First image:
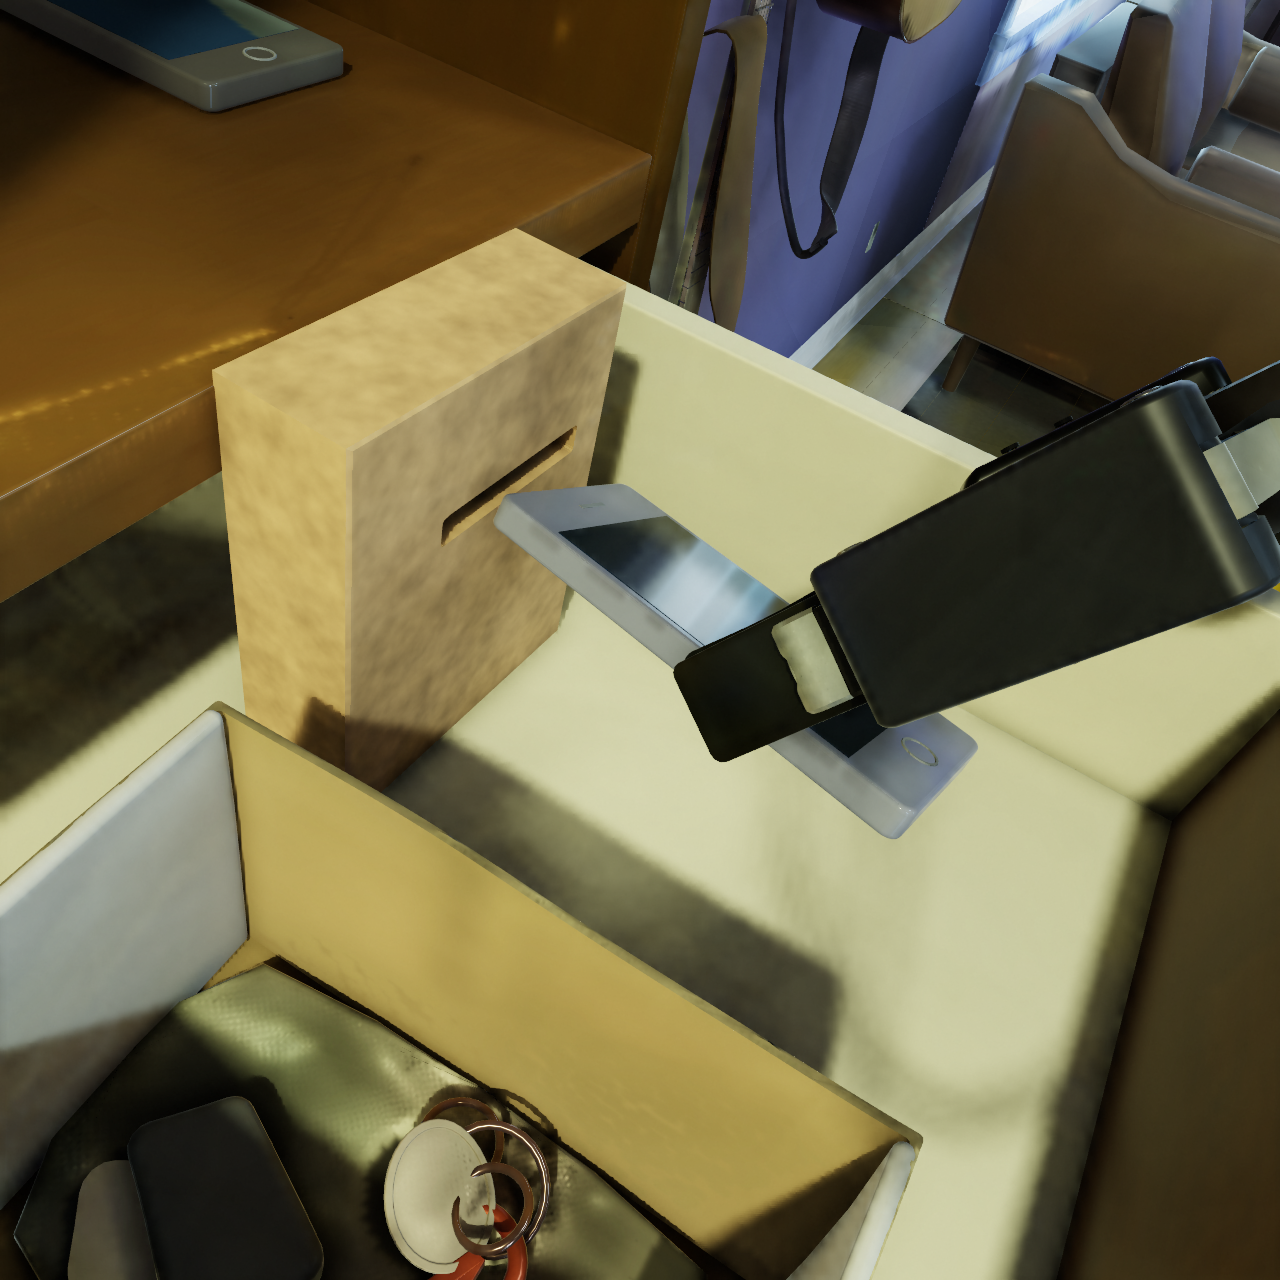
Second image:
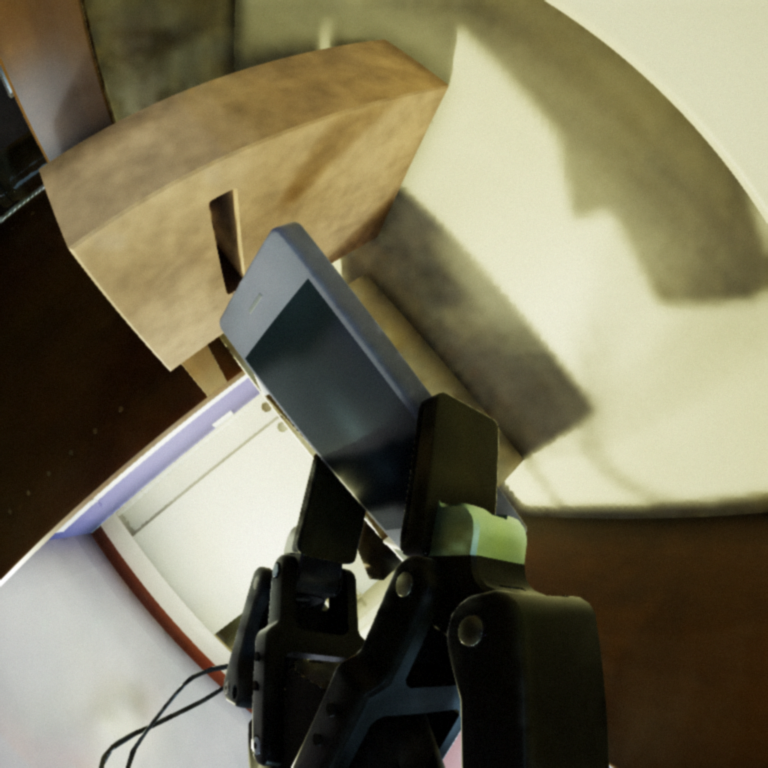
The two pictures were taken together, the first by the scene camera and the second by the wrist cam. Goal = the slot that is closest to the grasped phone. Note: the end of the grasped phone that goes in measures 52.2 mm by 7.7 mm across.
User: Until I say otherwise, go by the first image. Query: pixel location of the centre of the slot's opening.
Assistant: (512, 482)

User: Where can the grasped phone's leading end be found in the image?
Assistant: (560, 499)

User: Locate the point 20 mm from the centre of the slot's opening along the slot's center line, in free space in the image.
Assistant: (581, 521)

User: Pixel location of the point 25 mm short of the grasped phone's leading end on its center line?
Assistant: (638, 558)

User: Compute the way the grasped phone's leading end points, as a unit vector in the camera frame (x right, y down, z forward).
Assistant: [-0.74, -0.59, 0.34]

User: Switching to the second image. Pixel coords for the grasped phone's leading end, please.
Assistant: (248, 275)

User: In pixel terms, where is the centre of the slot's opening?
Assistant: (230, 250)

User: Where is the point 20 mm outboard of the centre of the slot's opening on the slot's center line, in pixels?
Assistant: (265, 296)

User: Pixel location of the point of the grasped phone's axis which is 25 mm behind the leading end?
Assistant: (298, 342)

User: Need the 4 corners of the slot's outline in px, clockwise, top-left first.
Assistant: (208, 202), (237, 187), (246, 283), (227, 295)

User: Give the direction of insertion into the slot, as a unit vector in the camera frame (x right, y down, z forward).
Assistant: [-0.63, -0.77, 0.02]

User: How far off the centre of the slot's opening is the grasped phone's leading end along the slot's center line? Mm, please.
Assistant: 12 mm

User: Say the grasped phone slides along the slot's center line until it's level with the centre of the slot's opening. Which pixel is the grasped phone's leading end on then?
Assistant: (227, 247)

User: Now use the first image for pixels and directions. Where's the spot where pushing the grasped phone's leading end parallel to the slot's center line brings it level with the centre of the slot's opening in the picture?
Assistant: (518, 475)

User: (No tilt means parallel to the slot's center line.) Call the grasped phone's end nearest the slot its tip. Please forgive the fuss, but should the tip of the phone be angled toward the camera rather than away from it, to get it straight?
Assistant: Yes

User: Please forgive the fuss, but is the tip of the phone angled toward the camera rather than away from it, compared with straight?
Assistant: No

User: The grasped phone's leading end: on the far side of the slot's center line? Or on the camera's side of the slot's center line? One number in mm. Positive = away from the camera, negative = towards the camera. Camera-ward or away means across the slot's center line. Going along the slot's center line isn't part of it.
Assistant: 1

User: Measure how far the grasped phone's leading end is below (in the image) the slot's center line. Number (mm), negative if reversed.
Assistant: -2

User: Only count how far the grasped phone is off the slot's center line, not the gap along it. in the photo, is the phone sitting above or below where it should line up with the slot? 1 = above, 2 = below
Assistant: 1

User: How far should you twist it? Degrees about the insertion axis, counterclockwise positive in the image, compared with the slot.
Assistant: +22

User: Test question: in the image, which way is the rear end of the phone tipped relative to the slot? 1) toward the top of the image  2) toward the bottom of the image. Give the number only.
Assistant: 2

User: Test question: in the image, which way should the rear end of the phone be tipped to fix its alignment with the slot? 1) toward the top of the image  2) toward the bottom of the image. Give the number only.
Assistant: 1
